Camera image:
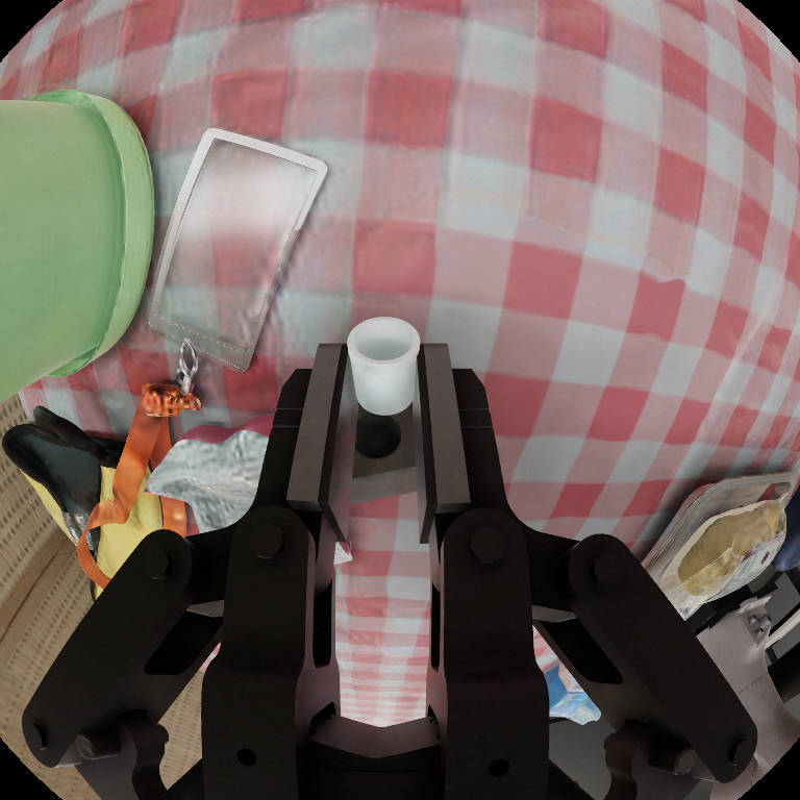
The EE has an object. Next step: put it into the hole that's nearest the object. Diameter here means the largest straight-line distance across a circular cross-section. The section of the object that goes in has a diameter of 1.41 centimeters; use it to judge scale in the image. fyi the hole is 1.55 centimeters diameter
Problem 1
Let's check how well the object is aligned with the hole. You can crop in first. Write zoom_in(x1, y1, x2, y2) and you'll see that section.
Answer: zoom_in(330, 330, 520, 520)
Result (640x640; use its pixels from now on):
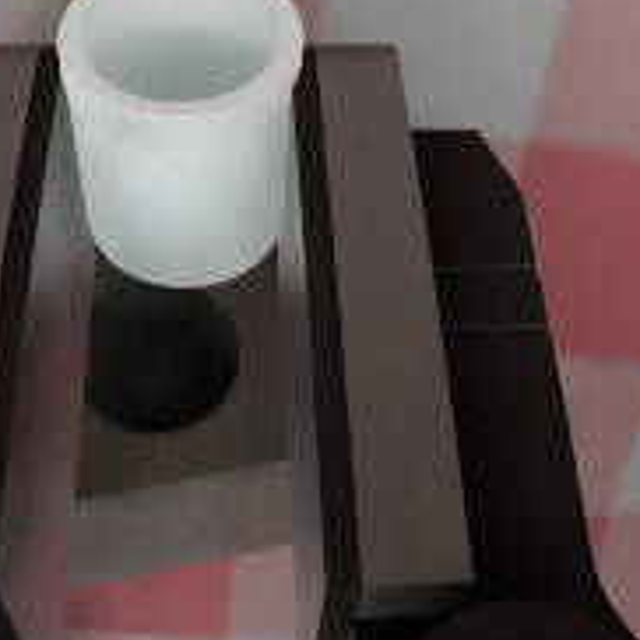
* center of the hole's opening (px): (155, 353)
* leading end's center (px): (186, 213)
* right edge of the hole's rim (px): (240, 344)
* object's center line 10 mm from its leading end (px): (183, 115)
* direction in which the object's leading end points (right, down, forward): [-0.01, 0.61, 0.79]
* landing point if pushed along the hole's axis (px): (197, 372)

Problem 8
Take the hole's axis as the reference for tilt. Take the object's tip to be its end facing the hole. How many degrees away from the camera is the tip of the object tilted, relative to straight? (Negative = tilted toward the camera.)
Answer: -7°

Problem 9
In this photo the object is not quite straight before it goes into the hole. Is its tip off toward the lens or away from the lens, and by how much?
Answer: Toward the lens, 7°

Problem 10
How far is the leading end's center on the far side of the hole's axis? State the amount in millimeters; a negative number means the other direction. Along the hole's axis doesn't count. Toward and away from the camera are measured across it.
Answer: -2.4
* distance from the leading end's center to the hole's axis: 4.3 mm
